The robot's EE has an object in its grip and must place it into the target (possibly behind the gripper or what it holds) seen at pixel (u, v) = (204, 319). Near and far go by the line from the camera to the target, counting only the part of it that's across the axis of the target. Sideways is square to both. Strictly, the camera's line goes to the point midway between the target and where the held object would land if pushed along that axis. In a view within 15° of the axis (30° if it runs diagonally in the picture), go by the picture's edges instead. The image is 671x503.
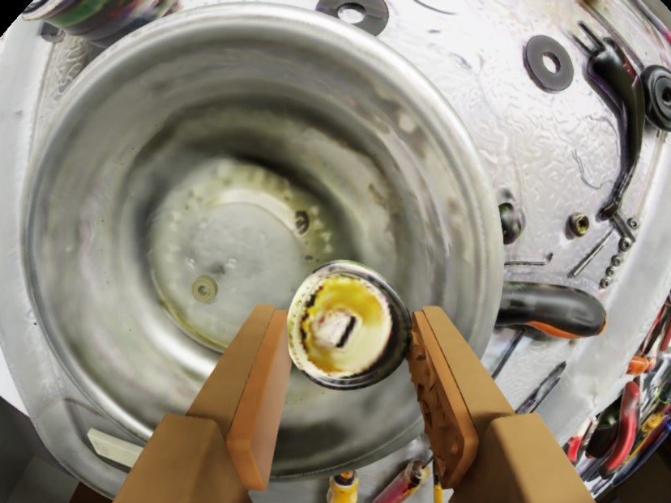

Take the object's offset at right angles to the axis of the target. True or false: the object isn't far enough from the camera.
True

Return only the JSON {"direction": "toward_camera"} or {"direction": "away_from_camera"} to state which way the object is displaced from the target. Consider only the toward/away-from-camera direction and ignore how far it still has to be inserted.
{"direction": "toward_camera"}

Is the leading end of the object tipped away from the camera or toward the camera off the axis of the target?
away

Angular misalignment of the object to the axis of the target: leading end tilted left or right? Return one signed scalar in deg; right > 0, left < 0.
4

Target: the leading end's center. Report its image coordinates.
[345, 324]

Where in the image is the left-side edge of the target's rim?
[30, 243]

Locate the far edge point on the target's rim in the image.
[186, 456]

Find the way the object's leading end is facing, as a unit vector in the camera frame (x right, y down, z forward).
[-0.02, -0.34, 0.94]

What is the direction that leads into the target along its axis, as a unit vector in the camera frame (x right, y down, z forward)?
[-0.04, -0.47, 0.88]

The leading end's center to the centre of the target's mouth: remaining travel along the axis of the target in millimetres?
3.5 mm

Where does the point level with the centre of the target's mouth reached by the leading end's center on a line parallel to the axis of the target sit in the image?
[344, 316]

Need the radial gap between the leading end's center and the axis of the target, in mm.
33.1 mm
